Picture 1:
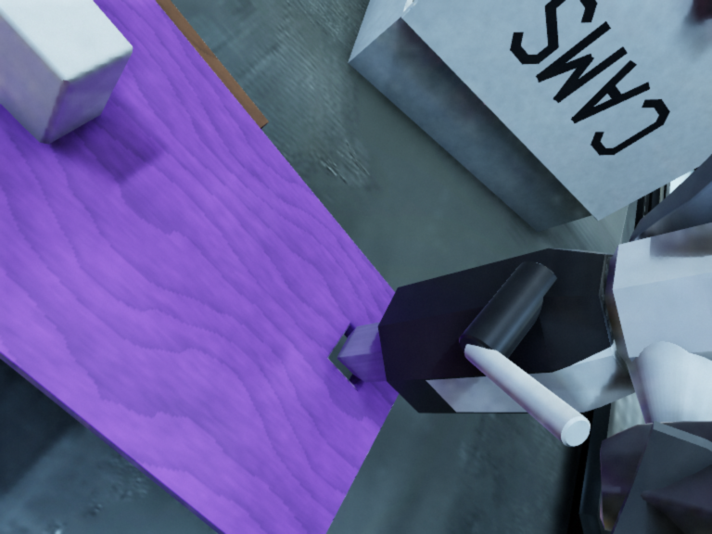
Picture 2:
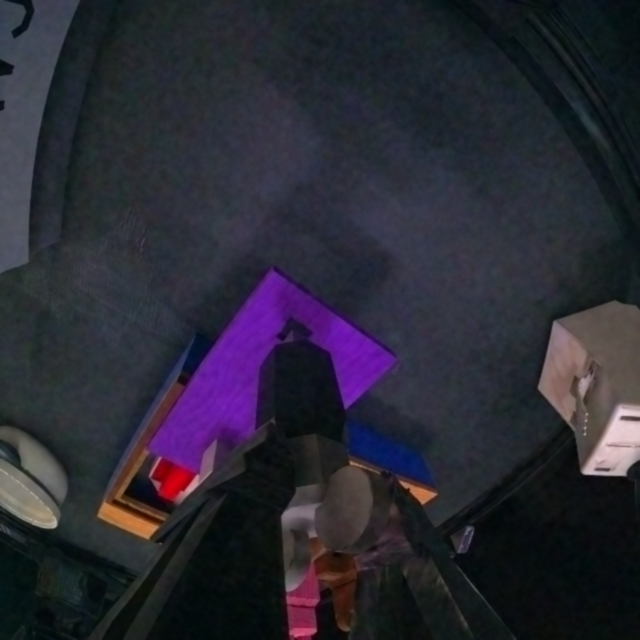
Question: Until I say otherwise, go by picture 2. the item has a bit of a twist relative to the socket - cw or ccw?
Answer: ccw
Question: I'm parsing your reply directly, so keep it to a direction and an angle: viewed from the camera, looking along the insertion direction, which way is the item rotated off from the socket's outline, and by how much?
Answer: counterclockwise 4°
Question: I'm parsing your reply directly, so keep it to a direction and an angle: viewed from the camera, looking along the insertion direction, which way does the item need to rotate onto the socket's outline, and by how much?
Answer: clockwise 4°
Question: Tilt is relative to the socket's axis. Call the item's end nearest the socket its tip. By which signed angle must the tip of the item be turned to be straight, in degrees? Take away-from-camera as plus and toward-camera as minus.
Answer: -2°
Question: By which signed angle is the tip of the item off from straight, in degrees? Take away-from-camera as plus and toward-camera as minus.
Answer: +2°
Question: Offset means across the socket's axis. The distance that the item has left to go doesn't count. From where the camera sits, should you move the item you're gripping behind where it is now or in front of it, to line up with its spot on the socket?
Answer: In front
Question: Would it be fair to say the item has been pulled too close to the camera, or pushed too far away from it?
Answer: pushed
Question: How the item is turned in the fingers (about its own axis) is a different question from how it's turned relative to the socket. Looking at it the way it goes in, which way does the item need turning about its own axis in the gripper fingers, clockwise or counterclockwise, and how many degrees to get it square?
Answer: 5° clockwise
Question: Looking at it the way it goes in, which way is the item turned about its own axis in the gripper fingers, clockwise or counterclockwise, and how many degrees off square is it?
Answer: 5° counterclockwise
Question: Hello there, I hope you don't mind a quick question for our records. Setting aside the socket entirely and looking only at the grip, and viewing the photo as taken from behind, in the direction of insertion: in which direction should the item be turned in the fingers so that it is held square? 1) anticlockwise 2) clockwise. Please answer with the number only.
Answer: 2
